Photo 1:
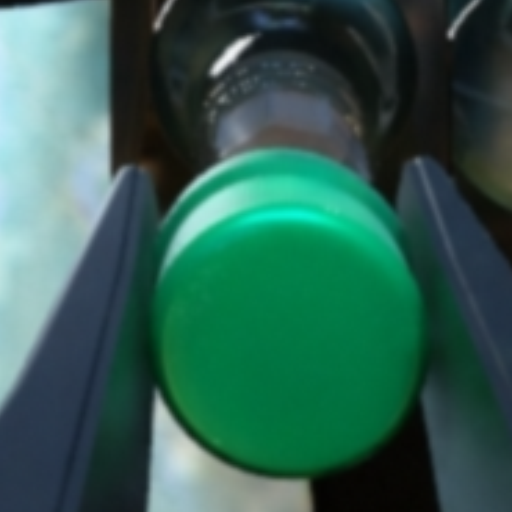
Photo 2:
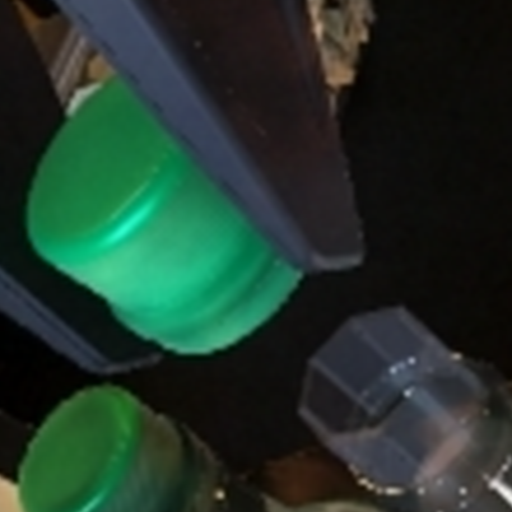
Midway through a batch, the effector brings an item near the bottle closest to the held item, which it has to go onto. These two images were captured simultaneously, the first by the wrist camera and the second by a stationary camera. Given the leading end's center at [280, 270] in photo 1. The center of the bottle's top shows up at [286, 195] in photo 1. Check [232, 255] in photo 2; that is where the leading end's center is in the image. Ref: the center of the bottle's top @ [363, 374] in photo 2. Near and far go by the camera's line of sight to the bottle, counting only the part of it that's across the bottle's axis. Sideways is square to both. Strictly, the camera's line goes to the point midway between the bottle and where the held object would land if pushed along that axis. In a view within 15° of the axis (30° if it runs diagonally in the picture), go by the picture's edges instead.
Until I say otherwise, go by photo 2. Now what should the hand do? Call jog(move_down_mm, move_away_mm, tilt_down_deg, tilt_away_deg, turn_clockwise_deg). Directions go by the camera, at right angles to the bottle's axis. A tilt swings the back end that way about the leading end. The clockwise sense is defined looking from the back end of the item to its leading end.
jog(0.0, 1.8, -3, 1, 0)
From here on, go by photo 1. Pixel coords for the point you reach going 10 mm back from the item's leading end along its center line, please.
[284, 306]
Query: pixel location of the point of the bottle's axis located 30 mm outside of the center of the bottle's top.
[291, 289]
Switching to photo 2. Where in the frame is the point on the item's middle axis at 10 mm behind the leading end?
[172, 204]
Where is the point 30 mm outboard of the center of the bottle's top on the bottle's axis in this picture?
[218, 241]
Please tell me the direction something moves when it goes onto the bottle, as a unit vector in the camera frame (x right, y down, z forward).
[0.57, 0.47, 0.68]
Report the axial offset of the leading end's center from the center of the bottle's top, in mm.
28.5
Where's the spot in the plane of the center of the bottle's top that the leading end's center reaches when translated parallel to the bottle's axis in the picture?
[369, 380]
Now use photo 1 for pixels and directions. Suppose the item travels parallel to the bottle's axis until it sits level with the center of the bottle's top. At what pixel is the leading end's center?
[278, 183]
